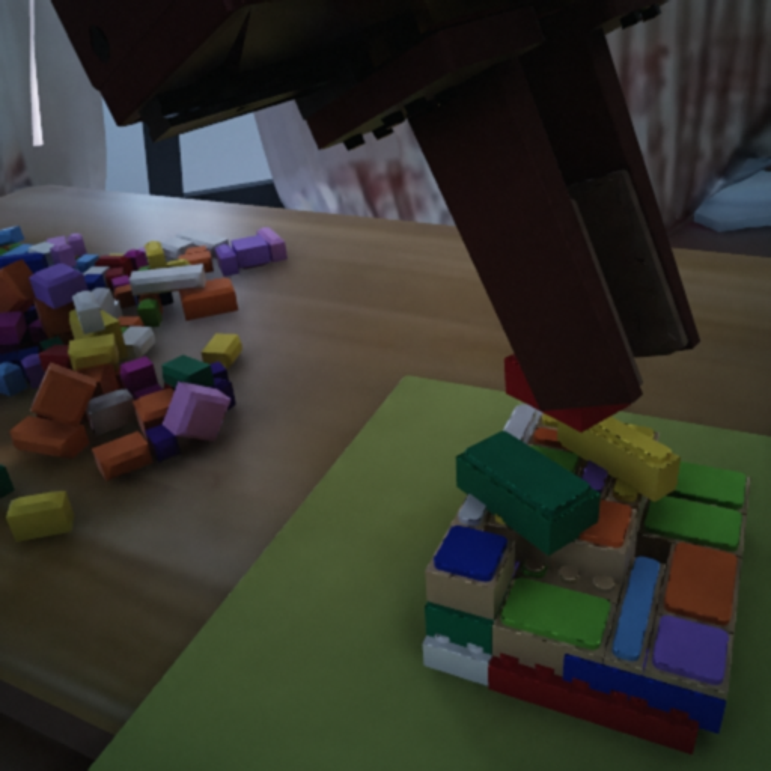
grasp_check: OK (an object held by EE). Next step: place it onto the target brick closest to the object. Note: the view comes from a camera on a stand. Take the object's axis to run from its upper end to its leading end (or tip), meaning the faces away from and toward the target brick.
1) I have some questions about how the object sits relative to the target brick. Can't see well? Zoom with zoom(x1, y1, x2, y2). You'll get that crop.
zoom(350, 240, 710, 600)
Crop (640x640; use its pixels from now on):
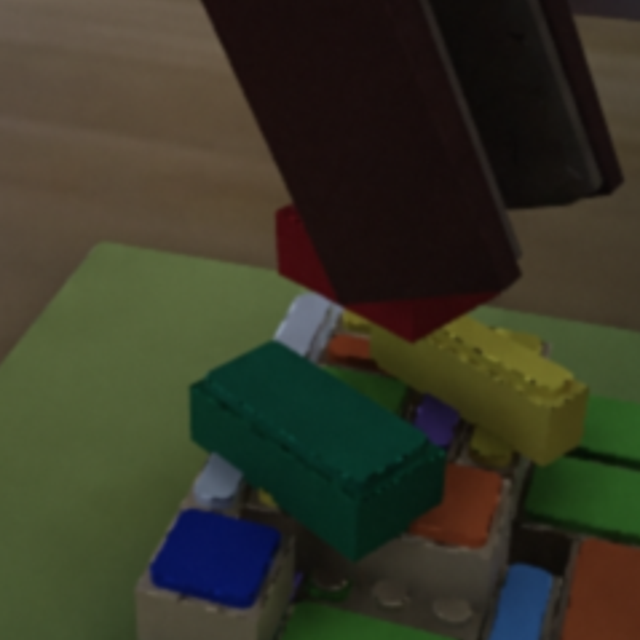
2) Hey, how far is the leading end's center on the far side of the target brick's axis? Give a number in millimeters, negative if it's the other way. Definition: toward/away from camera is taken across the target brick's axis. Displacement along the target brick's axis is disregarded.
8.7
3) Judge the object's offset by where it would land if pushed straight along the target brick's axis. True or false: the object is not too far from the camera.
False
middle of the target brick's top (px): (313, 405)
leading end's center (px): (386, 284)
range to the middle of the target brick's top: 18.8 cm
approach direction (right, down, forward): [0.07, 0.85, 0.52]
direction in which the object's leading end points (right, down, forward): [0.12, 0.86, 0.49]
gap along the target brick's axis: 13.7 mm
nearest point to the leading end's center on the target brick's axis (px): (315, 318)
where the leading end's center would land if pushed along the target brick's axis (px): (381, 369)
